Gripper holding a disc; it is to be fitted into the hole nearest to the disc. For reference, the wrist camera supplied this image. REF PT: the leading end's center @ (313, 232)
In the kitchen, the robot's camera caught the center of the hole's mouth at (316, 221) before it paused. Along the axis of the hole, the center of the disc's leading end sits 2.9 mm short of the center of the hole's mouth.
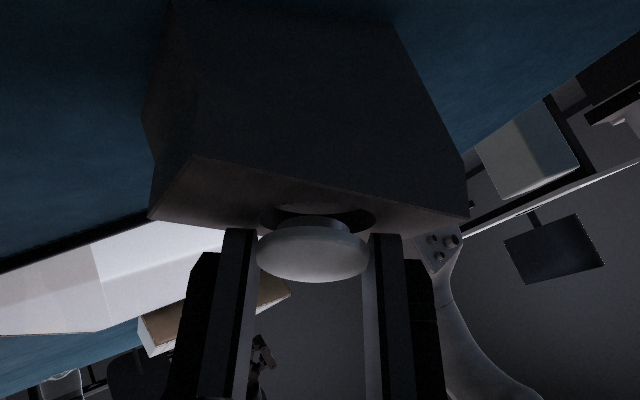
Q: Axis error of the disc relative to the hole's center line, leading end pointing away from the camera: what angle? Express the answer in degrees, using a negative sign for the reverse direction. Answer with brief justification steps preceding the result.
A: If it were straight, the disc would be seen about 75° from end-on
It's seen about 64° from end-on
Its tail end leans 75 - 64 = 11° toward the camera, so its leading end points away from the camera
Final answer: +11

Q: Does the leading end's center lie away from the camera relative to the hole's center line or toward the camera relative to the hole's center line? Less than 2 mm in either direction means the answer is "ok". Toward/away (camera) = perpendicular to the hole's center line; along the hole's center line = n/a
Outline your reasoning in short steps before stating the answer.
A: Leading end at (313, 232), hole at (316, 221)
Gap along the axis ≈ 2.9 mm
Pushed straight in, it lands at (313, 222)
Its miss has a component of 0.4 px away from the camera
Scale that way ≈ 1.09 px/mm
Offset = 0.4 / 1.09 = 0.4 mm
Final answer: ok

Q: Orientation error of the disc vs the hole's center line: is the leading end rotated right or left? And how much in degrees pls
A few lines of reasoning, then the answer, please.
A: Leading end at (313, 232)
10 mm back along its center line: (311, 269)
If it were straight, that would be at (312, 271)
The difference has a component of 0.7 px left
At about 4.01 px/mm, that's 0.7 / 4.01 = 0.2 mm
Its tail end leans asin(0.2 / 10) = 1° that way, so its leading end points right
Final answer: right, 1°

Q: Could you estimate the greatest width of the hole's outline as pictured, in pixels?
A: 119 px

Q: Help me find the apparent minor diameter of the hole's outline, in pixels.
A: 34 px

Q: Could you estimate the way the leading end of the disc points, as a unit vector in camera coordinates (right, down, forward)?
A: [0.03, -0.86, 0.50]

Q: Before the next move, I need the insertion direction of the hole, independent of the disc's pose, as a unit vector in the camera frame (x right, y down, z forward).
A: [0.01, -0.94, 0.33]
